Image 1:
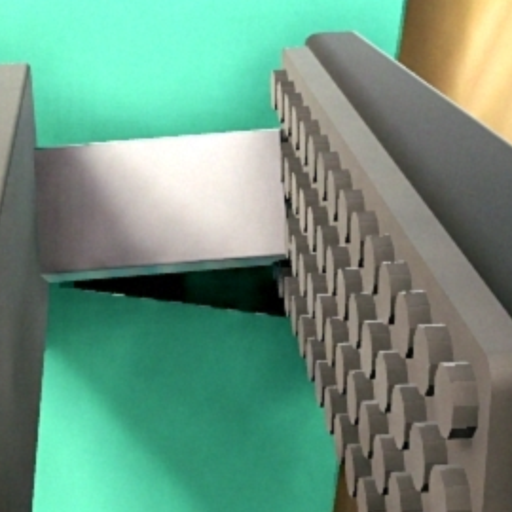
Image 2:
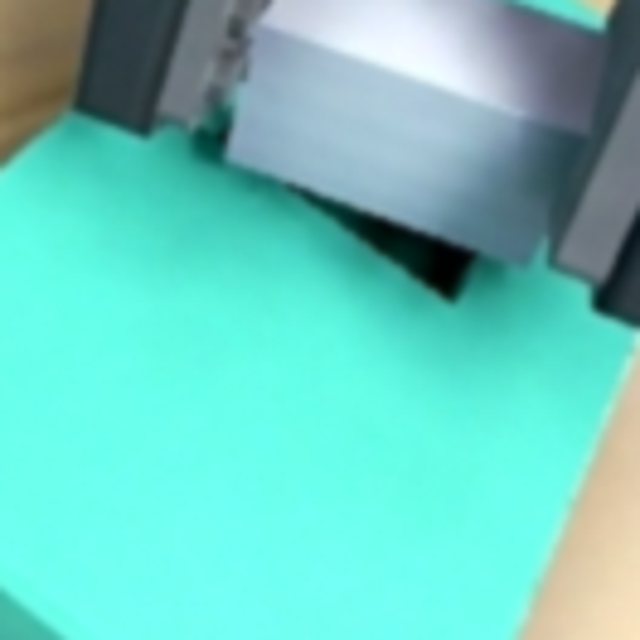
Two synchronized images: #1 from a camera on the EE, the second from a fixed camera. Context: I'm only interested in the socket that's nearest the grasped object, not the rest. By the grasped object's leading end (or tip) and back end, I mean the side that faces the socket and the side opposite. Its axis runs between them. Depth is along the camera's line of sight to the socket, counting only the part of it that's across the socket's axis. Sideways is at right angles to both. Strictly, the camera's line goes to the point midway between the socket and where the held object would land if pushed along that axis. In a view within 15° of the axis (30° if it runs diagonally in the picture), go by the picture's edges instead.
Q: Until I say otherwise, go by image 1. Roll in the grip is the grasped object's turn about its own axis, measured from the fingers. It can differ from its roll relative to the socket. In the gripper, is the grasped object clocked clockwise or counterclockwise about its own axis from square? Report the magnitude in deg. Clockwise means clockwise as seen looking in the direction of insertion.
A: Counterclockwise, 1 degree

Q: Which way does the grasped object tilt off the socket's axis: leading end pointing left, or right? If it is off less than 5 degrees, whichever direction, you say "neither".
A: Left

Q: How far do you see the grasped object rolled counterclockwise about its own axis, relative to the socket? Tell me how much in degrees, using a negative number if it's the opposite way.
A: +12

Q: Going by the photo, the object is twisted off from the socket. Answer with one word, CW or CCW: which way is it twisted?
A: CCW

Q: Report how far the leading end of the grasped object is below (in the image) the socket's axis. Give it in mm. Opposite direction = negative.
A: -2.2

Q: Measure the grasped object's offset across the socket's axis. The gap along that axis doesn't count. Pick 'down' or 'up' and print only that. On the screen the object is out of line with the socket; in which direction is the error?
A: up

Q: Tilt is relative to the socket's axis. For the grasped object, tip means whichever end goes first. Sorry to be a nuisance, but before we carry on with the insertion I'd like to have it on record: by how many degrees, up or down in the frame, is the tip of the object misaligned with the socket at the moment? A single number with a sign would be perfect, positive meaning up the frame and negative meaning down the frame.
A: -2°

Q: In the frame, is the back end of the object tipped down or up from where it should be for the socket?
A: up

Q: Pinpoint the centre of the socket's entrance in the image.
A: (179, 242)

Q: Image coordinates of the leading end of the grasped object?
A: (155, 216)

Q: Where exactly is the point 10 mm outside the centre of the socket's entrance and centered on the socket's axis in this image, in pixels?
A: (166, 238)

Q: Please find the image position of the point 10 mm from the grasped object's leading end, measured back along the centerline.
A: (158, 204)

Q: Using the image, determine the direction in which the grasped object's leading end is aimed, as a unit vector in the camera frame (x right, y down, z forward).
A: [-0.02, -0.04, 1.00]

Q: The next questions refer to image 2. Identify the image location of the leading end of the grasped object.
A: (393, 160)

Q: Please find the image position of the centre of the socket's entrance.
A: (358, 167)

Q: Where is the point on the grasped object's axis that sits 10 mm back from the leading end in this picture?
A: (434, 50)

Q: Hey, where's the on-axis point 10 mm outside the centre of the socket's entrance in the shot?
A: (417, 71)

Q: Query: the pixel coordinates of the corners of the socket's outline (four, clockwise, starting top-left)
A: (195, 122), (274, 45), (512, 209), (454, 305)

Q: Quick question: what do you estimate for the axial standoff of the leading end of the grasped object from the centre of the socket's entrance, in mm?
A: 4.2 mm

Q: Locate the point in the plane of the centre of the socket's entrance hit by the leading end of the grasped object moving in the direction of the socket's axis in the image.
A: (369, 198)

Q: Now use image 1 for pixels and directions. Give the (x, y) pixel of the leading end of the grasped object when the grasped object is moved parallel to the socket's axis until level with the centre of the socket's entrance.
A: (160, 219)
